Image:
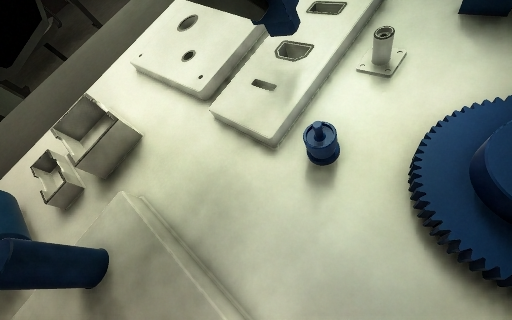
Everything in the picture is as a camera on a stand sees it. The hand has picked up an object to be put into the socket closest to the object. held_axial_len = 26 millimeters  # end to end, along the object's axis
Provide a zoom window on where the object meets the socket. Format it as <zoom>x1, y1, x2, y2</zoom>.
<zoom>230, 0, 340, 110</zoom>
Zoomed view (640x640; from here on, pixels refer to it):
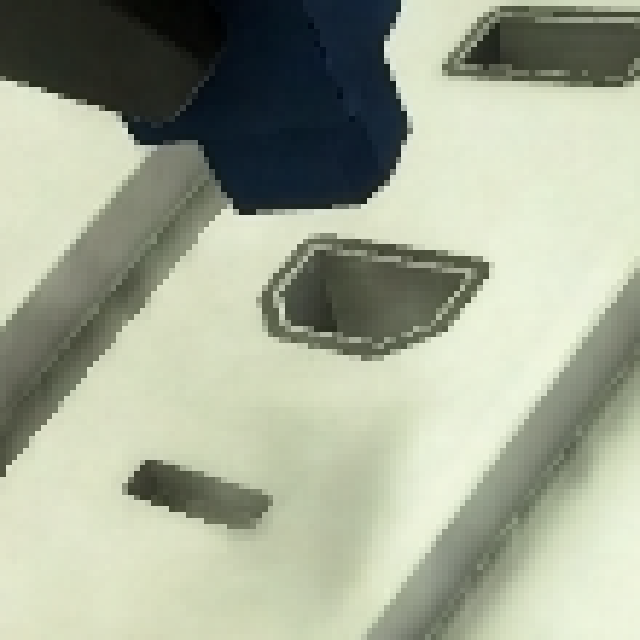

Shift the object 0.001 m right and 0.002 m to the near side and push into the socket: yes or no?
No. That move goes the wrong way. Swing the object's back end 8.0° right and 5.7° to the far side, pivoting on its lower end. Shift the object 0.001 m right and 0.002 m to the far side. Then guide it straight in.
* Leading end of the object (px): (312, 173)
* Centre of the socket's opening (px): (360, 296)
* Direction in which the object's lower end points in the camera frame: [0.47, 0.32, 0.82]
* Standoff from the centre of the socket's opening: 0.015 m
